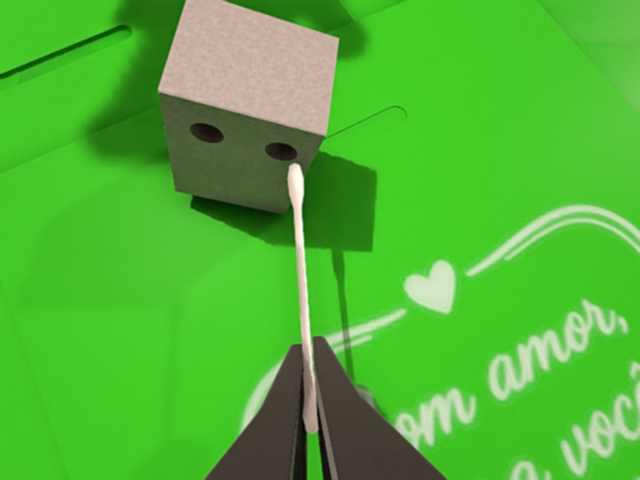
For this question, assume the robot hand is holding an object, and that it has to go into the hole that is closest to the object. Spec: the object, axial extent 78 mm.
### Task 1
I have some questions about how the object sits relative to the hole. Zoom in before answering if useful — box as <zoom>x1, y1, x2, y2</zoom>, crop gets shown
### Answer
<zoom>210, 130, 350, 270</zoom>
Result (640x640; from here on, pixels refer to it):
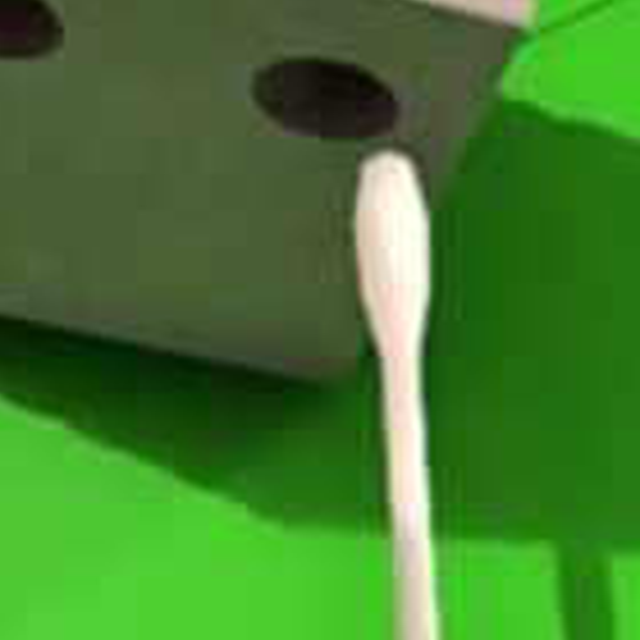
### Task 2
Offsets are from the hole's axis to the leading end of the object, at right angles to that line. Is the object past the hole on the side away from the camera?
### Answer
Yes
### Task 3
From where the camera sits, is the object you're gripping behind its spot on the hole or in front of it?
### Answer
Behind
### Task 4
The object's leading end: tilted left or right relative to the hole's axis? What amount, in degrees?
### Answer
11 deg left
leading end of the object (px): (386, 151)
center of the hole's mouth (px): (325, 100)
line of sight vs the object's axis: 60 deg
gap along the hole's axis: 2 mm
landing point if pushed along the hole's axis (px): (389, 132)
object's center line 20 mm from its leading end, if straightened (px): (344, 415)
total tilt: 11 deg
